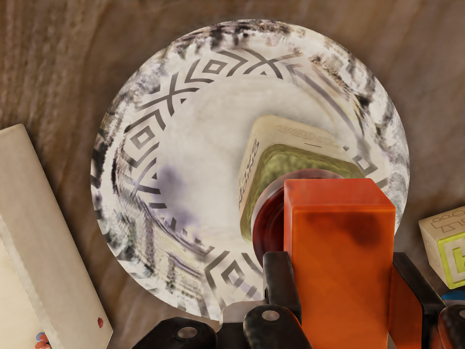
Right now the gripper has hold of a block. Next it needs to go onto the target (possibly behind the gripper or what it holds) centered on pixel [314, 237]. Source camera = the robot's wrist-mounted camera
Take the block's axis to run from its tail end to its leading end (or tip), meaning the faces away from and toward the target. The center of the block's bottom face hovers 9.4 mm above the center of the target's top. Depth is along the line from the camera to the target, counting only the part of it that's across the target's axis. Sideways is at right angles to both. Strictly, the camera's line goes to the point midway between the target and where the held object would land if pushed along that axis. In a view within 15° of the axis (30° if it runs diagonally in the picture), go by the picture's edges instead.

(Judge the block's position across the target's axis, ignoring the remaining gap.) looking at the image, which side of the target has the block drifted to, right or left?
right
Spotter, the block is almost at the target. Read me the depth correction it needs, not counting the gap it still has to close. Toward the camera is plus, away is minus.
+5.9 mm
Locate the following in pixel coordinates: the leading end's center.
(325, 262)
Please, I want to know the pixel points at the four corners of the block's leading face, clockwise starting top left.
(283, 178), (372, 177), (363, 339), (282, 340)
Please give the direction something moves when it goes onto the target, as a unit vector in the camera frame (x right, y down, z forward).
[0.00, -0.27, 0.96]
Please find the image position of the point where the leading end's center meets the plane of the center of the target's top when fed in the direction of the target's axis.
(321, 251)
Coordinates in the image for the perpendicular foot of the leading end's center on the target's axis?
(318, 247)
